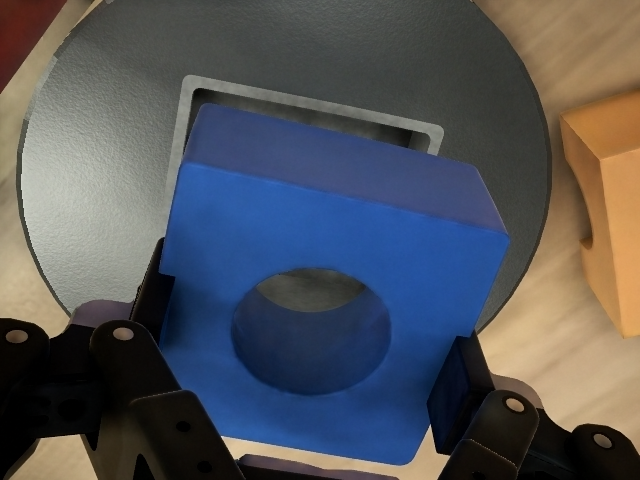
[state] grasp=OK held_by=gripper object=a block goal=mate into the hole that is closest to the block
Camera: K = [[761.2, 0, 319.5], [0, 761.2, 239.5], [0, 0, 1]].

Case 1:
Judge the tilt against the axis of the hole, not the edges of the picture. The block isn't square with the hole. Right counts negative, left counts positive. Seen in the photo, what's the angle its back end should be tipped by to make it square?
-3°

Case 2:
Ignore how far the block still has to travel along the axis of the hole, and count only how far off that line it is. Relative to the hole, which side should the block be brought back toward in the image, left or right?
Left

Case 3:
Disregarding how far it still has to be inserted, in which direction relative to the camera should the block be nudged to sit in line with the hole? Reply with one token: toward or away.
away

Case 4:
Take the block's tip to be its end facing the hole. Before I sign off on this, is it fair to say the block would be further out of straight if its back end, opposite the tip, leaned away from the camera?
No

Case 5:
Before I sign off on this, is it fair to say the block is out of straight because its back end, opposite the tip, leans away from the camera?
No

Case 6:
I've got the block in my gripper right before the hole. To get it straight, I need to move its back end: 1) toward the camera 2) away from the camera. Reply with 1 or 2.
2
